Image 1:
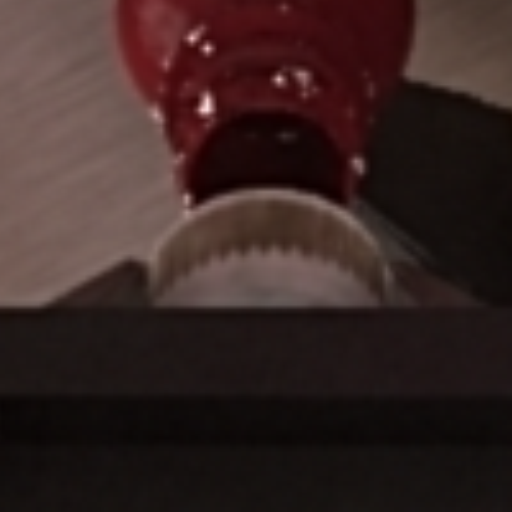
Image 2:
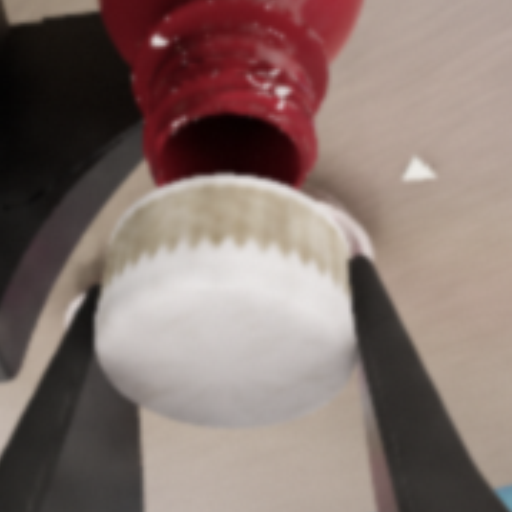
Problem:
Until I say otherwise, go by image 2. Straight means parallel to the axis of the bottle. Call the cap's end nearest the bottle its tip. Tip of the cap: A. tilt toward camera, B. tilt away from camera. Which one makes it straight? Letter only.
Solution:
A
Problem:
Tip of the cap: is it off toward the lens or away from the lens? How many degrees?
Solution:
Away from the lens, 5°
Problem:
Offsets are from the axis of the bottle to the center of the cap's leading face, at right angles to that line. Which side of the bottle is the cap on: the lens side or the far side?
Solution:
the lens side
